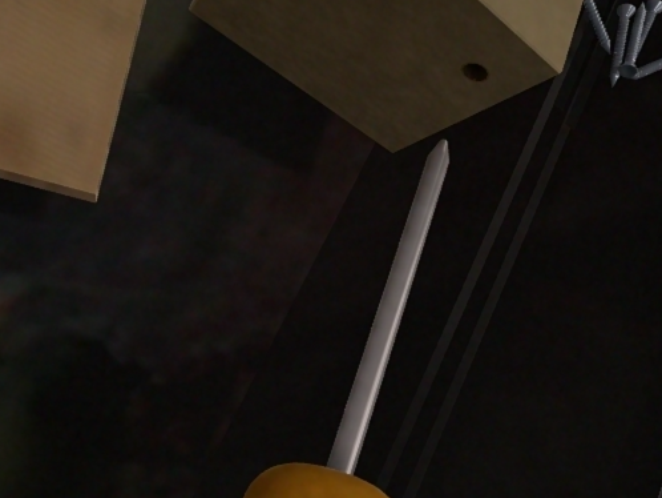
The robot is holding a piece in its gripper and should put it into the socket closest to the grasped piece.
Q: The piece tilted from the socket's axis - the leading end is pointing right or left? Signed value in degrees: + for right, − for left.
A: -1

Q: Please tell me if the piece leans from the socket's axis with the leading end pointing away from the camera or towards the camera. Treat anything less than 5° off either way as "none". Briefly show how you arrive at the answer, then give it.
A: If it were straight, the piece would be seen about 58° from end-on
It's seen about 45° from end-on
Its rear end leans 58 - 45 = 13° towards the camera, so its leading end points away from the camera
So: Away

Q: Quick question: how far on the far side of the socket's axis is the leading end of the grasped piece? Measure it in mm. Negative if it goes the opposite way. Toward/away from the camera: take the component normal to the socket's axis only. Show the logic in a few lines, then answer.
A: Leading end at (443, 142), socket at (475, 72)
Gap along the axis ≈ 23.4 mm
Pushed straight in, it lands at (471, 59)
Its miss has a component of 11.1 px towards the camera
Scale that way ≈ 2.73 px/mm
Offset = 11.1 / 2.73 = 4.1 mm
So: -4.1
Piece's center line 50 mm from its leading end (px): (387, 319)
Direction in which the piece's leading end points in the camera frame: [0.28, -0.84, 0.46]
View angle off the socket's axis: 53°
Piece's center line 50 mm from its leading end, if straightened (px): (377, 339)
